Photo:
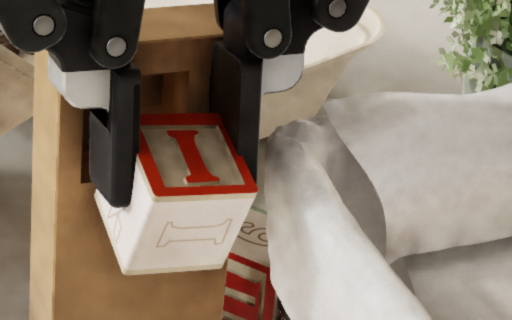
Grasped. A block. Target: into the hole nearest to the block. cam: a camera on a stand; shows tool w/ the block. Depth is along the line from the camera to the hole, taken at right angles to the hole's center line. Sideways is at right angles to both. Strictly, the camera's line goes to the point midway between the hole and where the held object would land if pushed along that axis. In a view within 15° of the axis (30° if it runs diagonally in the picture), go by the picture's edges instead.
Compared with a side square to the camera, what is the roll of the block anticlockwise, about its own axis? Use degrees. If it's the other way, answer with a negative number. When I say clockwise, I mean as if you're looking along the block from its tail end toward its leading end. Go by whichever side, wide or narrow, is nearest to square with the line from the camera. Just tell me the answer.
-31.5
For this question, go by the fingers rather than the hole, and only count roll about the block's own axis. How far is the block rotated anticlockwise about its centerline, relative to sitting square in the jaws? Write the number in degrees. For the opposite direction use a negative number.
-6.9
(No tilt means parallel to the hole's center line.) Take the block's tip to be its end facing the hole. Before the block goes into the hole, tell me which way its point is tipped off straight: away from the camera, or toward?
Toward
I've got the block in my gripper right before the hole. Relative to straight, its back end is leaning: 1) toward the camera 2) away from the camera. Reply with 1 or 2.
2
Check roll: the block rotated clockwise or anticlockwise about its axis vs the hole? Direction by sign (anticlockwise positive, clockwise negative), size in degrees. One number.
-6.4
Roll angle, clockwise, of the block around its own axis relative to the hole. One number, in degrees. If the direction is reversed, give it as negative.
+6.4
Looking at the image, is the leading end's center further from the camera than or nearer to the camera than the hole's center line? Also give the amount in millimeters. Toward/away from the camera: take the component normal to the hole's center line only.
6.8 mm further
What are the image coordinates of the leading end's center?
[156, 153]
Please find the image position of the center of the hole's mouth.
[134, 127]
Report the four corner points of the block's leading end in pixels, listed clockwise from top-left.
[121, 113], [222, 112], [189, 189], [92, 193]
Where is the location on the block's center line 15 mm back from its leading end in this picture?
[173, 193]
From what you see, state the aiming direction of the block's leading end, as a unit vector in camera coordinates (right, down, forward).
[-0.34, -0.71, 0.61]
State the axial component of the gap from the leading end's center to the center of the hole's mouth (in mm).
6.6
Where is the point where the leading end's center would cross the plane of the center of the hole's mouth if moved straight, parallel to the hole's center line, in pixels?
[148, 142]
